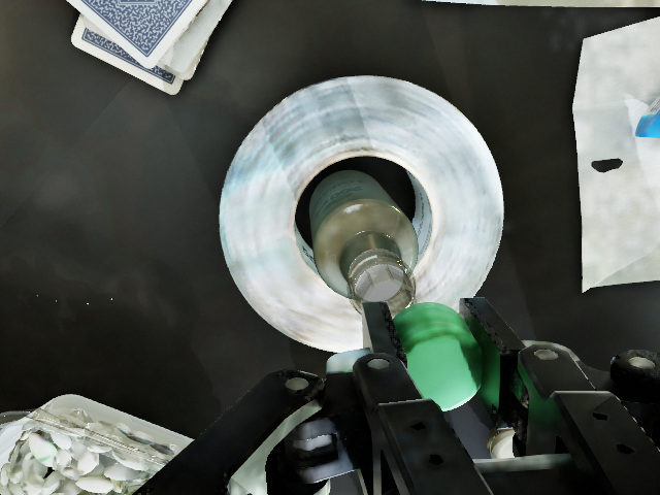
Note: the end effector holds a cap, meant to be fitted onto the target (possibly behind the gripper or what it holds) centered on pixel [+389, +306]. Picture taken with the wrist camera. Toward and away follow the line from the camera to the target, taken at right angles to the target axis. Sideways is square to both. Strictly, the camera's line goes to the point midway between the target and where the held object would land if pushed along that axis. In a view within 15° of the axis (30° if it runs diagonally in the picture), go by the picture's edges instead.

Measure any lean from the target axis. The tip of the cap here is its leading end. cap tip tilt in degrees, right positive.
2

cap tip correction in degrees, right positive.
-2

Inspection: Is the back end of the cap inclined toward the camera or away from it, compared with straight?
The back end is inclined 3° away from the camera.

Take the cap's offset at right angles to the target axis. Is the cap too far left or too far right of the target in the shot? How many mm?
Right, 6 mm
